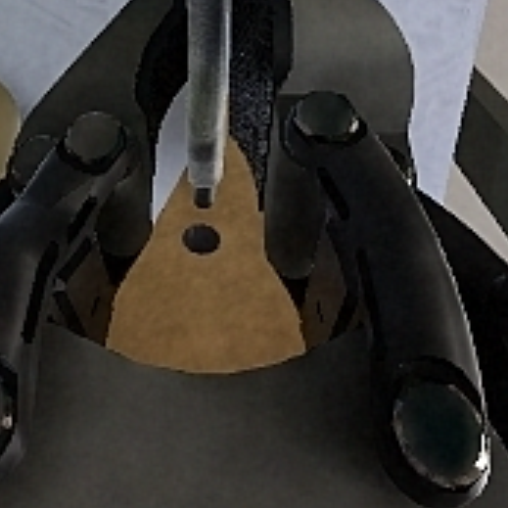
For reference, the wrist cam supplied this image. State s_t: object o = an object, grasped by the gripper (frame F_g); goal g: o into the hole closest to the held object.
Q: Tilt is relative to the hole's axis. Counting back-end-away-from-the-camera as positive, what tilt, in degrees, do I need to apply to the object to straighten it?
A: 9 degrees
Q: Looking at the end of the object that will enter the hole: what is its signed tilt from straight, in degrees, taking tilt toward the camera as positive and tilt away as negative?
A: -9°
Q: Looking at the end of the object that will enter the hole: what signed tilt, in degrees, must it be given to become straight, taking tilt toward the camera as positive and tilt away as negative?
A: 9°
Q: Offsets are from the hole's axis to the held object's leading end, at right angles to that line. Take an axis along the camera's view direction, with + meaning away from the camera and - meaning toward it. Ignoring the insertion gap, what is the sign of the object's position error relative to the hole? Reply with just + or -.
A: +
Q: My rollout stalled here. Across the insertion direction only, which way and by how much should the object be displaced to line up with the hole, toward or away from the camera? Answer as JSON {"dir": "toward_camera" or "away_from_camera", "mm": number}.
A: {"dir": "toward_camera", "mm": 4}
